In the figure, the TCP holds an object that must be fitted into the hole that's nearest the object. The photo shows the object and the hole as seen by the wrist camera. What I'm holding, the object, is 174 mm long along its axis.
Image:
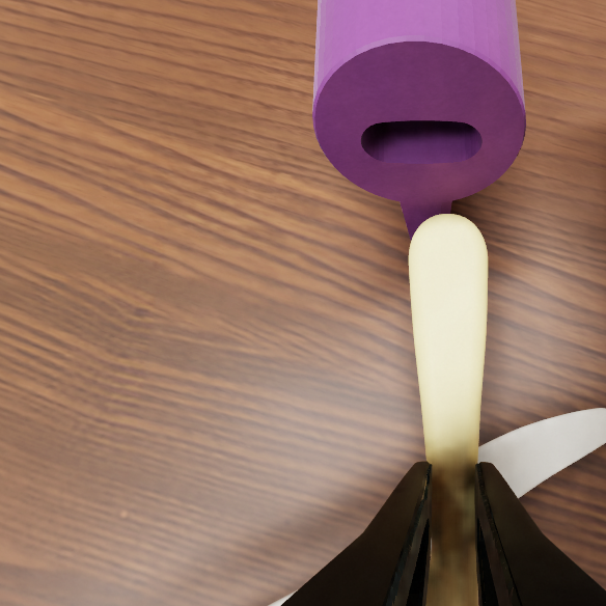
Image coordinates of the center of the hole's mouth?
(422, 143)
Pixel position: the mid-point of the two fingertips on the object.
(452, 482)
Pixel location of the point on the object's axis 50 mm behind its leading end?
(451, 390)
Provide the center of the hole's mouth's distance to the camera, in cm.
9.7 cm
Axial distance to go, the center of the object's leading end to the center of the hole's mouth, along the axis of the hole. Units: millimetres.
2.2 mm
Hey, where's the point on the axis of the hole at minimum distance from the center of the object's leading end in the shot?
(422, 152)
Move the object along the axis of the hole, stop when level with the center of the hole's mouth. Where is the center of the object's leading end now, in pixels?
(446, 208)
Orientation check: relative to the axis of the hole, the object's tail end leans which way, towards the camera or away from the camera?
away
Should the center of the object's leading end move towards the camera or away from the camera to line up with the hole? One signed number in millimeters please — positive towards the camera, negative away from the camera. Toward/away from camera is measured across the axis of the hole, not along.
24.9
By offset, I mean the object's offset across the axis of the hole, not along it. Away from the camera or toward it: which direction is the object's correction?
Toward the camera.
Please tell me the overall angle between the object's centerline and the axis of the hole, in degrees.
5.2°
